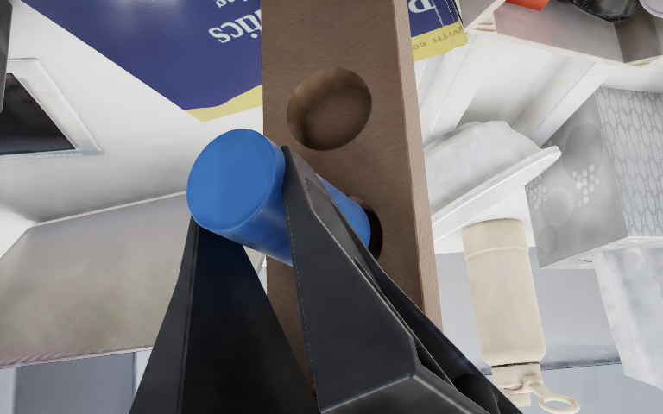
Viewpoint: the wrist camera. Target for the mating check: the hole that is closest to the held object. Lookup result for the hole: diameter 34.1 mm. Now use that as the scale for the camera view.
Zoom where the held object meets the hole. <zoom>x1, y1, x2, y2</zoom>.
<zoom>170, 80, 460, 370</zoom>
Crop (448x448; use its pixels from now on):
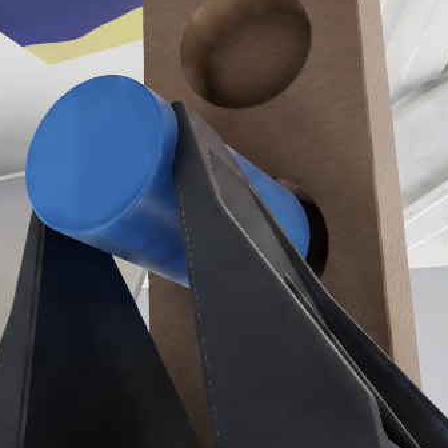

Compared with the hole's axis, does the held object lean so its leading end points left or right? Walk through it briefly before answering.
Leading end at [251, 243]
50 mm back along its center line: [122, 170]
If it were straight, that would be at [161, 179]
The difference has a component of 40.6 px left
At about 5.13 px/mm, that's 40.6 / 5.13 = 7.9 mm
Its rear end leans asin(7.9 / 50) = 9° that way, so its leading end points right
Answer: Right

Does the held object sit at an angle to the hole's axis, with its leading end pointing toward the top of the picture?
No

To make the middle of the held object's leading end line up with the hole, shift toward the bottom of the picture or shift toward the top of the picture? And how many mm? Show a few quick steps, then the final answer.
Leading end at [251, 243], hole at [256, 247]
Gap along the axis ≈ 3.3 mm
Pushed straight in, it lands at [255, 246]
Its miss has a component of 1.1 px toward the top of the picture
Scale that way ≈ 4.25 px/mm
Offset = 1.1 / 4.25 = 0.3 mm
Answer: Down, 0.3 mm

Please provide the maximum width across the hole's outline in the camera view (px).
149 px

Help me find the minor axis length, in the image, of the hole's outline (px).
137 px

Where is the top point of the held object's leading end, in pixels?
[252, 182]

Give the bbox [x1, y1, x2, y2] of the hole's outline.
[187, 176, 327, 321]

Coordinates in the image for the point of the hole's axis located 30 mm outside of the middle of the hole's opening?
[208, 214]

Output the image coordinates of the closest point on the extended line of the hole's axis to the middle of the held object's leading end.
[251, 244]
